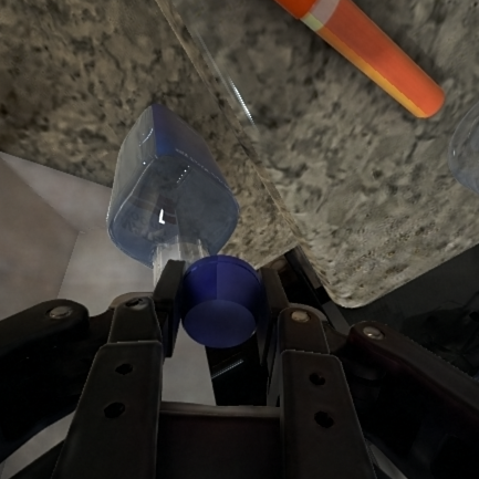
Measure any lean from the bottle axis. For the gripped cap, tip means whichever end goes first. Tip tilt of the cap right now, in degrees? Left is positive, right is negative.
-12°
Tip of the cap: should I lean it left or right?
Left.
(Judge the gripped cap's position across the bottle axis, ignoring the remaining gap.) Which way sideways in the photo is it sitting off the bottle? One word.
right
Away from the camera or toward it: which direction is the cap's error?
Toward the camera.
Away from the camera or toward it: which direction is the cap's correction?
Away from the camera.
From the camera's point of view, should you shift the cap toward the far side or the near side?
The far side
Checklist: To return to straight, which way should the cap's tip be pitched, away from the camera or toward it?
The tip should be pitched 3° toward the camera.
